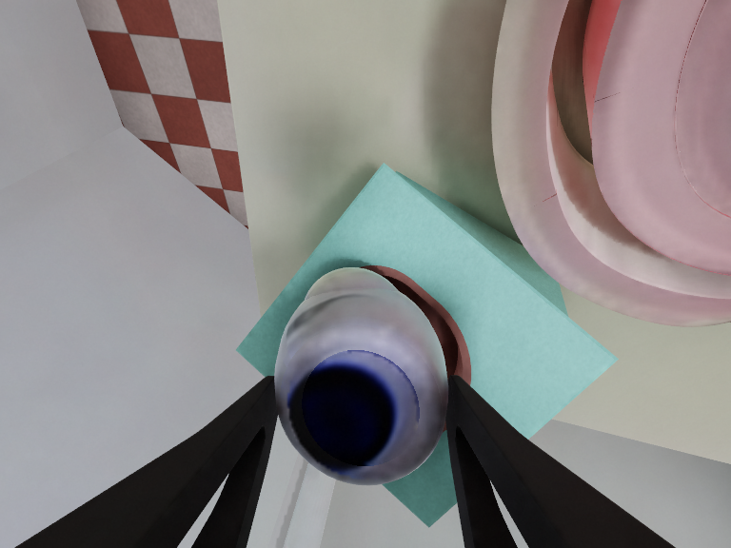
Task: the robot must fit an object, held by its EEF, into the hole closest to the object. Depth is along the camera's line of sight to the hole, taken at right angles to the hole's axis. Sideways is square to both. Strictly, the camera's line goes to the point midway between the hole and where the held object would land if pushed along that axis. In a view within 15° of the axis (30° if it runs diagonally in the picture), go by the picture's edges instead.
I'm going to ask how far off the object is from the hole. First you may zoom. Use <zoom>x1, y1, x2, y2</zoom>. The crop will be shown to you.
<zoom>180, 90, 570, 480</zoom>
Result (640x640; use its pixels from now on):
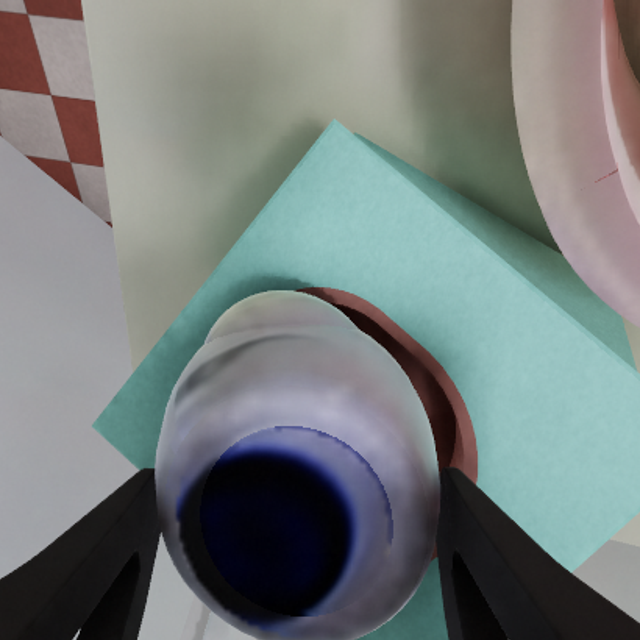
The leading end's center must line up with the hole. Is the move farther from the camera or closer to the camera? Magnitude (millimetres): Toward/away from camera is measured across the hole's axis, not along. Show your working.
Leading end at (301, 431), hole at (338, 438)
Gap along the axis ≈ 9.5 mm
Pushed straight in, it lands at (308, 418)
Its miss has a component of 5.6 px closer to the camera
Scale that way ≈ 3.73 px/mm
Offset = 5.6 / 3.73 = 1.5 mm
=> 1.5 mm farther
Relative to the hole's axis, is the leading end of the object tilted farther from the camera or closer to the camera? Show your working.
Leading end at (301, 431)
30 mm back along its center line: (298, 486)
If it were straight, that would be at (271, 486)
The difference has a component of 10.6 px closer to the camera
At about 5.02 px/mm, that's 10.6 / 5.02 = 2.1 mm
Its tail end leans asin(2.1 / 30) = 4° that way, so its leading end points farther from the camera
=> Farther
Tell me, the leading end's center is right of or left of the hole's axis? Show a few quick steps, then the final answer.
Leading end at (301, 431), hole at (338, 438)
Gap along the axis ≈ 9.5 mm
Pushed straight in, it lands at (308, 418)
Its miss has a component of 35.6 px left
Scale that way ≈ 3.96 px/mm
Offset = 35.6 / 3.96 = 9.0 mm
=> Left
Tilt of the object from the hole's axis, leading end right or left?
Left
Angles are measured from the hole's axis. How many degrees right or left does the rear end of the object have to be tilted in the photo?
9° left.
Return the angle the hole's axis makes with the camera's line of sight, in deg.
21
